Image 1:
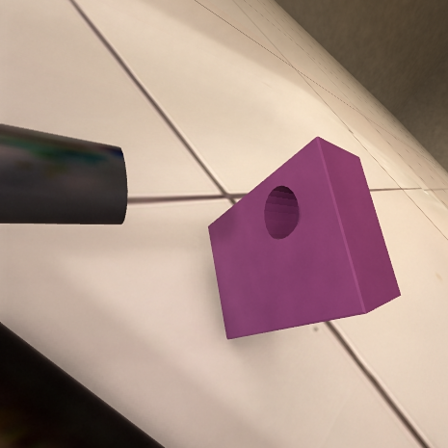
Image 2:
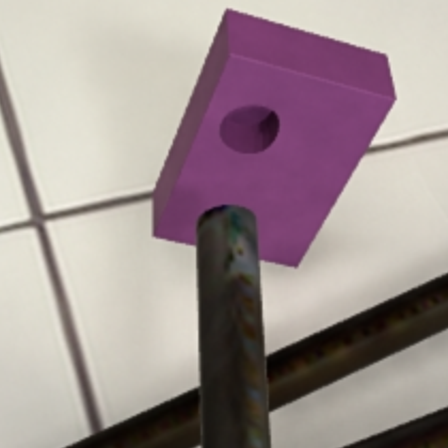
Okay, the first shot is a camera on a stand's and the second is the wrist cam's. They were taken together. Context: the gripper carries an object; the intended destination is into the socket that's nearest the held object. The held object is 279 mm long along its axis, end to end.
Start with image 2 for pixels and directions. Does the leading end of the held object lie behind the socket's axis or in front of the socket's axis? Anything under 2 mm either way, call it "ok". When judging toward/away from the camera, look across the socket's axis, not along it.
behind
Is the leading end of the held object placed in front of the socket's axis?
no
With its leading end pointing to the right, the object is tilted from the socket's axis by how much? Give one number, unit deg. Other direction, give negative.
+1
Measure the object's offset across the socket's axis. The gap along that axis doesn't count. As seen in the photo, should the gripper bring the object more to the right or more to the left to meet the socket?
It should bring it more to the right.
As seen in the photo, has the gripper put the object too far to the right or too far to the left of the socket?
It has put it too far to the left.
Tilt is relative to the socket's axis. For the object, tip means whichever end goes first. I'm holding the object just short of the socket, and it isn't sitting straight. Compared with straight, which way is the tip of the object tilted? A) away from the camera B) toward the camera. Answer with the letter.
B
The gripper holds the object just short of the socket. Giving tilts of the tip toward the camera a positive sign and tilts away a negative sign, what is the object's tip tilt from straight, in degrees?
+3°
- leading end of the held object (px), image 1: (120, 187)
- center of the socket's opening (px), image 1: (280, 213)
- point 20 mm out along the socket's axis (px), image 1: (214, 207)
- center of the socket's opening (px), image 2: (250, 129)
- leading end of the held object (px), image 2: (227, 225)
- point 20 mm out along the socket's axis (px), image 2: (254, 174)
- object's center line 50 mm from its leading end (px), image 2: (233, 369)
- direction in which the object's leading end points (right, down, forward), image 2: [-0.04, -0.84, 0.55]
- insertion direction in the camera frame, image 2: [-0.05, -0.81, 0.59]
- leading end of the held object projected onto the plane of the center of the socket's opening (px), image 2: (222, 143)
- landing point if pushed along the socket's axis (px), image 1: (264, 204)
